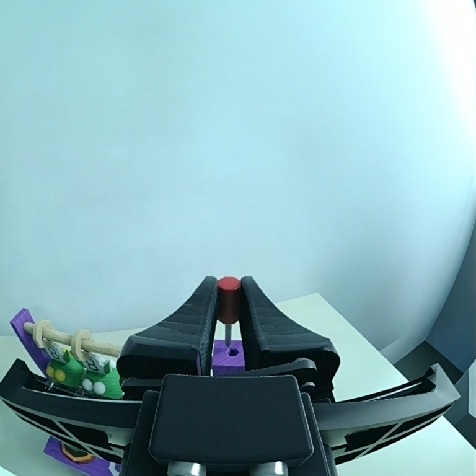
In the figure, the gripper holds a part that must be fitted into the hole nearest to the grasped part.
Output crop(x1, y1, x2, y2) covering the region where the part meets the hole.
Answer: crop(190, 290, 290, 390)
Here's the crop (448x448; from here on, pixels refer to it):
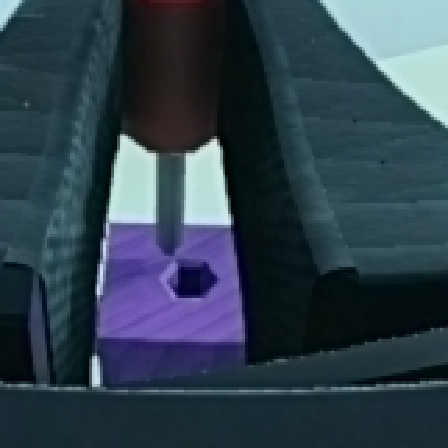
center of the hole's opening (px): (188, 279)
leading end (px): (169, 251)
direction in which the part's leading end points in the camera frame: [-0.04, 0.93, 0.37]
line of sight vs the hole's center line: 39 degrees
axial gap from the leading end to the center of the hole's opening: 2.7 mm
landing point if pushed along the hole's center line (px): (169, 263)
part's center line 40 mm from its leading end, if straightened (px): (167, 25)
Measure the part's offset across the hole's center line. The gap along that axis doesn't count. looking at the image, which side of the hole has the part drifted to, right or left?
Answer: left
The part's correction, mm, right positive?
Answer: 2.7 mm
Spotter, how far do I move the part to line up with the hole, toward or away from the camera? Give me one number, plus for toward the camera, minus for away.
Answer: +2.9 mm
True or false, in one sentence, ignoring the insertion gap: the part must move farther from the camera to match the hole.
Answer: False, it must not move farther from the camera.
